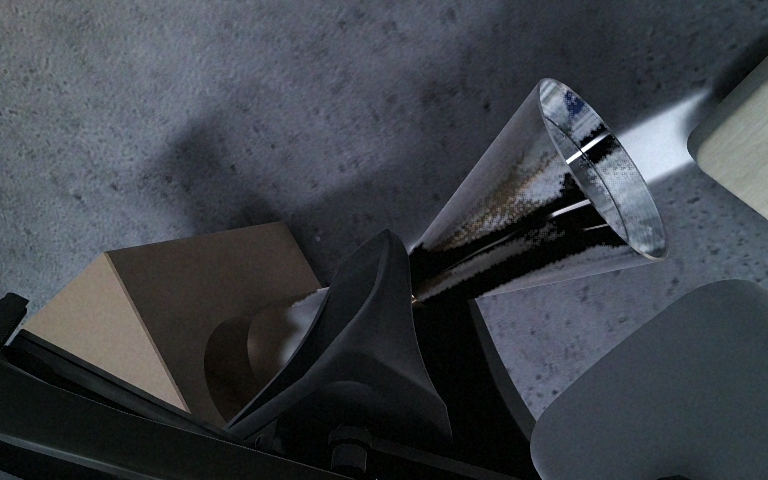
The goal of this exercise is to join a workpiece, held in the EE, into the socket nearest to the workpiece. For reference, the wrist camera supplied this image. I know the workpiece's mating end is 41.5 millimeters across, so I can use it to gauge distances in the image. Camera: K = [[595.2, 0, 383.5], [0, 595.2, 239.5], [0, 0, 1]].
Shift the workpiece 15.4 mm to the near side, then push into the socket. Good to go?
Not yet. Tilt the workpiece's tail end 9° to the far side, pivoting on its leading end. Then make that move, and slide it straight in.
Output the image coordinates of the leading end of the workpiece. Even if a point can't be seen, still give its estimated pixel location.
(302, 356)
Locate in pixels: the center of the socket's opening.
(263, 379)
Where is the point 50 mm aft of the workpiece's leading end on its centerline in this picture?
(407, 290)
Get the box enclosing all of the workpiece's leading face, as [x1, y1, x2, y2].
[247, 299, 351, 419]
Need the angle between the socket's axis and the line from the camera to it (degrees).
48°
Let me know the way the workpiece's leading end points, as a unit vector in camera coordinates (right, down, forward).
[-0.66, 0.48, 0.57]
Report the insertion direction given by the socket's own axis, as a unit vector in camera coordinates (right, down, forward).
[-0.75, 0.50, 0.44]
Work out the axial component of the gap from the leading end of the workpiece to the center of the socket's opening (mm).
5.2 mm
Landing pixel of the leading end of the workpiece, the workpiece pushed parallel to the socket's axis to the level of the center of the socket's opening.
(291, 362)
